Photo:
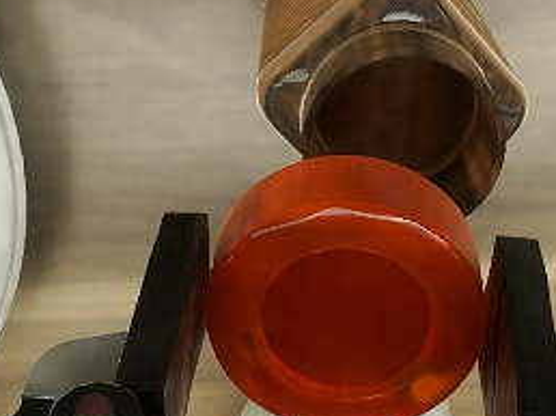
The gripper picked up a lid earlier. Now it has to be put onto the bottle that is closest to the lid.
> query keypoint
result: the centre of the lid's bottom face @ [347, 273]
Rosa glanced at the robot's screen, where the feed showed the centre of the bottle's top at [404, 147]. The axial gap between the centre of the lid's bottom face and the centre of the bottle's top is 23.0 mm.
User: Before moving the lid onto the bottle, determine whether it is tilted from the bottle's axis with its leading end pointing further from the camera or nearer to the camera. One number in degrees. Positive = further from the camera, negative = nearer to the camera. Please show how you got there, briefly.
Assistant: If it were straight, the lid would be seen about 29° from end-on
It's seen about 33° from end-on
Its tail end leans 33 - 29 = 4° further from the camera, so its leading end points nearer to the camera
So: -4
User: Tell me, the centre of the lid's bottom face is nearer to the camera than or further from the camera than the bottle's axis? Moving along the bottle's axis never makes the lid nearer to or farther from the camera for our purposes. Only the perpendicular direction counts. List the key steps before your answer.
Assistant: Leading end at [347, 273], bottle at [404, 147]
Gap along the axis ≈ 23.0 mm
Pushed straight on, it lands at [342, 213]
Its miss has a component of 55.9 px further from the camera
Scale that way ≈ 4.97 px/mm
Offset = 55.9 / 4.97 = 11.2 mm
So: further
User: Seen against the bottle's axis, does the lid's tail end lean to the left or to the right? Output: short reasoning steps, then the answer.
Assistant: Leading end at [347, 273]
10 mm back along its center line: [346, 307]
If it were straight, that would be at [349, 304]
The difference has a component of 3.8 px to the left
At about 6.32 px/mm, that's 3.8 / 6.32 = 0.6 mm
Its tail end leans asin(0.6 / 10) = 3° that way, so its leading end points to the right
So: left
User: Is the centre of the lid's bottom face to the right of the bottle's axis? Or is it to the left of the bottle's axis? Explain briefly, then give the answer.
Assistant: Leading end at [347, 273], bottle at [404, 147]
Gap along the axis ≈ 23.0 mm
Pushed straight on, it lands at [342, 213]
Its miss has a component of 71.5 px to the left
Scale that way ≈ 5.46 px/mm
Offset = 71.5 / 5.46 = 13.1 mm
So: left
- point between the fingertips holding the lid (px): [348, 256]
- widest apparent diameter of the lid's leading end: 266 px
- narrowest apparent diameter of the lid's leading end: 225 px
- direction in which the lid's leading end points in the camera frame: [0.01, -0.48, 0.87]
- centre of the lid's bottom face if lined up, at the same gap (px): [417, 201]
